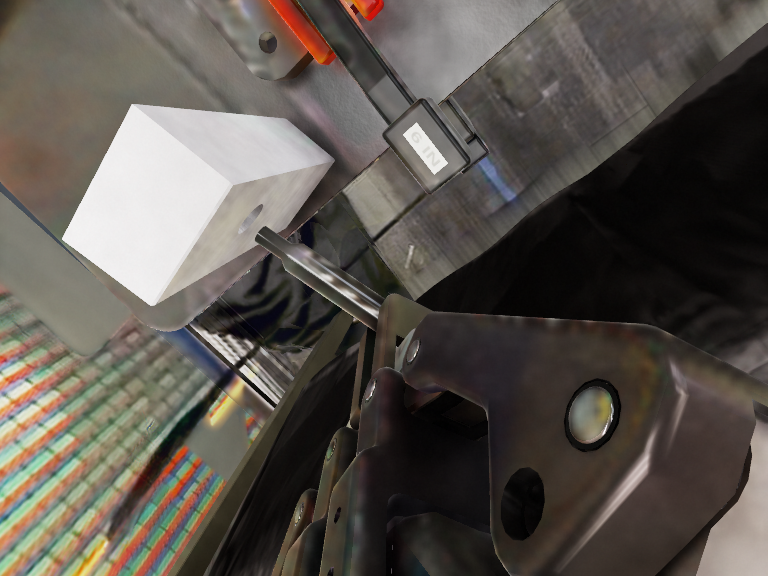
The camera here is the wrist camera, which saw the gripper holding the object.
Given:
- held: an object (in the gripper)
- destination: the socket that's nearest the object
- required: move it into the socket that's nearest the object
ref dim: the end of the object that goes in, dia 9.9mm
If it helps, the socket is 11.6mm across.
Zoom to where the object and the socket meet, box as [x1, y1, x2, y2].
[180, 160, 340, 320]
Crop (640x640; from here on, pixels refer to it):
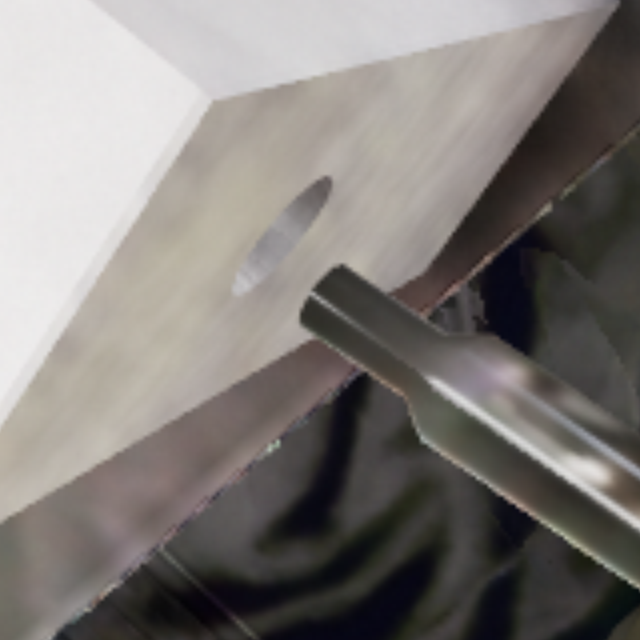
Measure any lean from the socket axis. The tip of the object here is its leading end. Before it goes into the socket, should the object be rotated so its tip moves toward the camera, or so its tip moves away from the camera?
It should be rotated so its tip moves toward the camera.
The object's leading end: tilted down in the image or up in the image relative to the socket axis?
down
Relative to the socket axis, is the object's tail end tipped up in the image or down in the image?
up
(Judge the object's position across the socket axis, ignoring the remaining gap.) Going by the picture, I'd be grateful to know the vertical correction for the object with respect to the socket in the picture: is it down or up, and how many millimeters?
Up, 1.8 mm
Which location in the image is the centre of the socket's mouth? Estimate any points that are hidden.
(283, 235)
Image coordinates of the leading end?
(323, 296)
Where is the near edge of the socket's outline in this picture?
(270, 224)
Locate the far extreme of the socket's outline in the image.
(295, 245)
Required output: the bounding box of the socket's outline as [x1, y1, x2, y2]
[232, 175, 333, 294]
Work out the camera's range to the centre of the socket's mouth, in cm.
14.7 cm
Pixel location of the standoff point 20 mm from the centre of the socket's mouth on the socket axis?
(491, 400)
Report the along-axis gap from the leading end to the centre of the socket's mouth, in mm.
4.5
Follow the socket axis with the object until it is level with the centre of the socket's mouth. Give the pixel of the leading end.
(277, 259)
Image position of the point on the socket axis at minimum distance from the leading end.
(331, 273)
